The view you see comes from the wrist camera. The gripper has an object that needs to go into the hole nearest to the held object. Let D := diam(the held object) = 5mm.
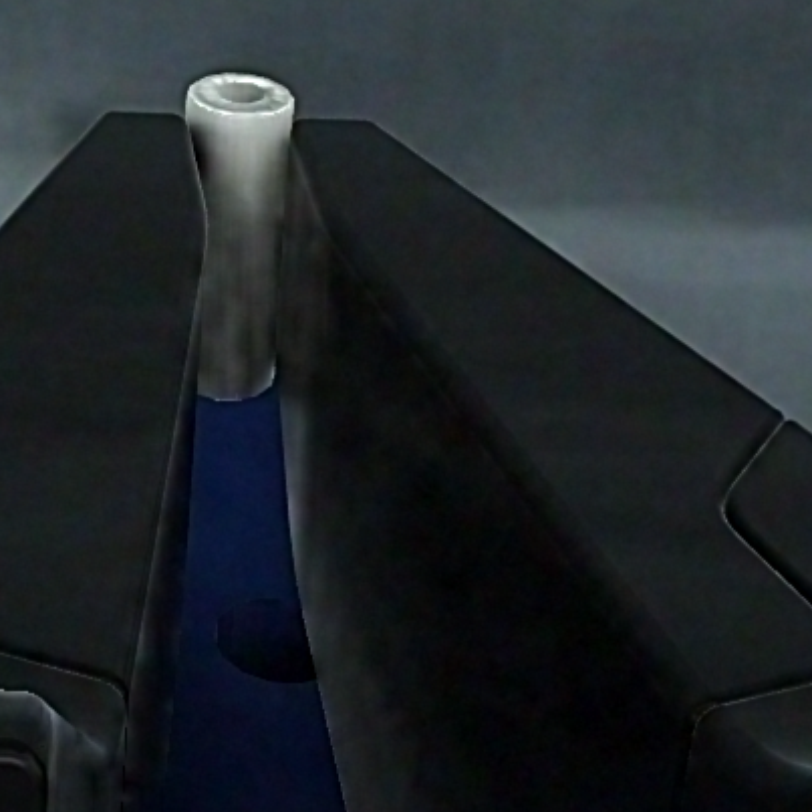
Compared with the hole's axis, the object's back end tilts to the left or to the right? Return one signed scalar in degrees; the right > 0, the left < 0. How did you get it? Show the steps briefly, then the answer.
Leading end at [222, 375]
10 mm back along its center line: [234, 189]
If it were straight, that would be at [233, 188]
The difference has a component of 0.9 px to the right
At about 21.3 px/mm, that's 0.9 / 21.3 = 0.0 mm
Its back end leans asin(0.0 / 10) = 0° that way
Answer: 0

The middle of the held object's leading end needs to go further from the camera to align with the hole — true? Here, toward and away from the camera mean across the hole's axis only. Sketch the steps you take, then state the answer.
Leading end at [222, 375], hole at [279, 639]
Gap along the axis ≈ 16.6 mm
Pushed straight in, it lands at [205, 662]
Its miss has a component of 31.5 px nearer to the camera
Scale that way ≈ 12.4 px/mm
Offset = 31.5 / 12.4 = 2.5 mm
Answer: yes

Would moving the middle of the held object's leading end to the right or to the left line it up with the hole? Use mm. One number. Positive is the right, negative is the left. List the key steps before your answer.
Leading end at [222, 375], hole at [279, 639]
Gap along the axis ≈ 16.6 mm
Pushed straight in, it lands at [205, 662]
Its miss has a component of 72.6 px to the left
Scale that way ≈ 19.73 px/mm
Offset = 72.6 / 19.73 = 3.7 mm
Answer: 3.7

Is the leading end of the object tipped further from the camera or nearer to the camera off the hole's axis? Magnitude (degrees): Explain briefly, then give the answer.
Leading end at [222, 375]
10 mm back along its center line: [234, 189]
If it were straight, that would be at [233, 188]
The difference has a component of 1.1 px nearer to the camera
At about 9.38 px/mm, that's 1.1 / 9.38 = 0.1 mm
Its back end leans asin(0.1 / 10) = 1° that way, so its leading end points further from the camera
Answer: further, 1 degree
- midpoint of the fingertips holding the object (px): [209, 218]
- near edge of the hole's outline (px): [278, 682]
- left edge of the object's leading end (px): [171, 369]
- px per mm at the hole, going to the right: 19.6
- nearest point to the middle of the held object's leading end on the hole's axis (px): [299, 355]
